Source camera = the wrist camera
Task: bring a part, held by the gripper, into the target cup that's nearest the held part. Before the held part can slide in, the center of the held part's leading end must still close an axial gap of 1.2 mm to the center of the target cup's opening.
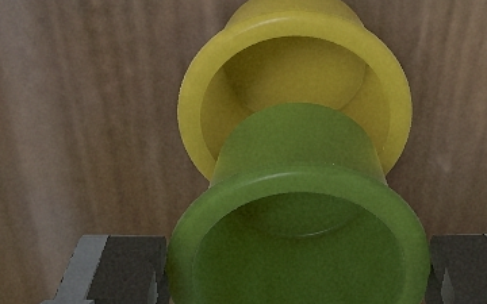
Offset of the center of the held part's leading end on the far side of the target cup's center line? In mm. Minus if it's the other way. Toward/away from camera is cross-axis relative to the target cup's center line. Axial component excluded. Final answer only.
13
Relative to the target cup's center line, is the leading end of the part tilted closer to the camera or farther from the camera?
Farther
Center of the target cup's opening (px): [296, 123]
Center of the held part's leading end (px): [298, 172]
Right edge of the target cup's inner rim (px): [391, 122]
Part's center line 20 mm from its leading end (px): [299, 225]
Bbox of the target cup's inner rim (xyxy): [200, 36, 391, 198]
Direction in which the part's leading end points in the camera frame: [-0.05, -0.47, 0.88]
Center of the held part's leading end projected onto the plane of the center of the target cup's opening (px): [298, 169]
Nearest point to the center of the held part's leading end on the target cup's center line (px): [296, 126]
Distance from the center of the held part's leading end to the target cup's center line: 13 mm
